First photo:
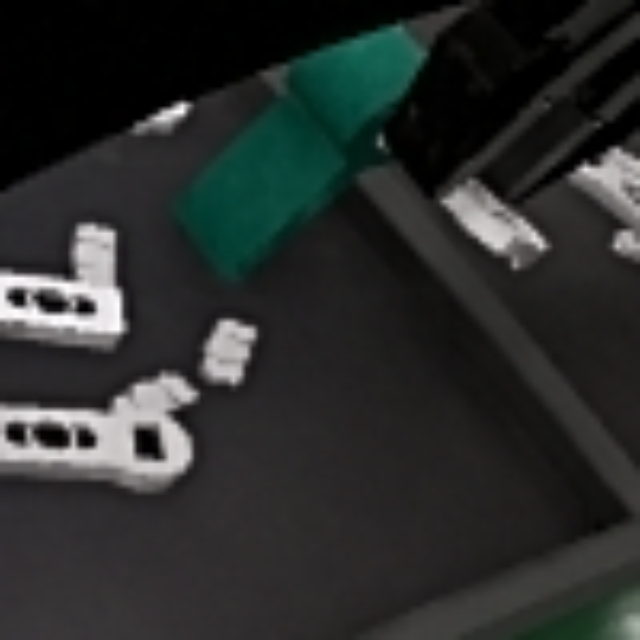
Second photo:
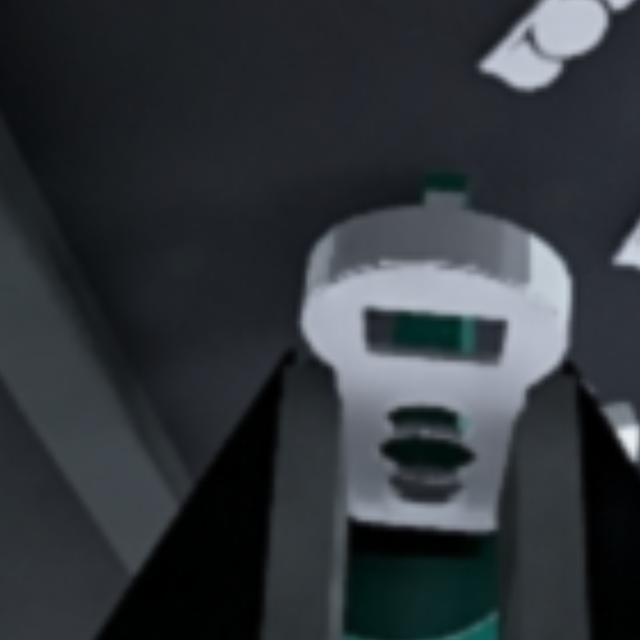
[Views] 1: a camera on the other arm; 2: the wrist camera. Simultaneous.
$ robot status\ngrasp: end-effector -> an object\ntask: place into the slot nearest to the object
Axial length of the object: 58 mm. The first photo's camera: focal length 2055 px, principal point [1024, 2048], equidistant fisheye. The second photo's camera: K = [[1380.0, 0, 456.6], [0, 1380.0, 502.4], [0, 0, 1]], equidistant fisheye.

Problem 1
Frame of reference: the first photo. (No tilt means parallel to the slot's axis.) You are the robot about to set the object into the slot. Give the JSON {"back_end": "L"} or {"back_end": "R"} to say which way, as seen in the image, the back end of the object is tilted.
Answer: {"back_end": "R"}
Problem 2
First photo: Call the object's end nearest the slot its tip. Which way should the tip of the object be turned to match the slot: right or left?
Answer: Right
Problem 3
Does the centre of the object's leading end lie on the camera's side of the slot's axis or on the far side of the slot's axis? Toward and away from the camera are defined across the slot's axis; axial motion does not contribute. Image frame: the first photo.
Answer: camera's side
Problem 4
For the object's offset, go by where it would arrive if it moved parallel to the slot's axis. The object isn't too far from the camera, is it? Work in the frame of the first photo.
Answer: No, it isn't.
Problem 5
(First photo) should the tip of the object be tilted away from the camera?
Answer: no
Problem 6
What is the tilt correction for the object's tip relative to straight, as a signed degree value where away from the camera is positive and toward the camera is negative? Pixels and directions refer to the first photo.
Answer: -8°
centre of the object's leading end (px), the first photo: [398, 141]
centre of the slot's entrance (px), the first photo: [401, 128]
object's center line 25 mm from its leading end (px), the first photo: [452, 189]
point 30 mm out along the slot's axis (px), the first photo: [458, 201]
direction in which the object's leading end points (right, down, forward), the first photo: [-0.62, -0.74, -0.27]
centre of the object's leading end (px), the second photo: [425, 498]
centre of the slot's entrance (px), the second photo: [406, 526]
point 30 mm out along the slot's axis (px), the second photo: [384, 377]
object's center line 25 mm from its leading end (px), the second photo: [431, 404]
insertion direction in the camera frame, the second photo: [0.05, 0.54, 0.84]
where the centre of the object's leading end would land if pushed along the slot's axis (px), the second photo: [427, 515]
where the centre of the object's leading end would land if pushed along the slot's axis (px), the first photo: [390, 131]
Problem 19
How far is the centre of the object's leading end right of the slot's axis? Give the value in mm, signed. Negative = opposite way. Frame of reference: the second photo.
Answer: +3
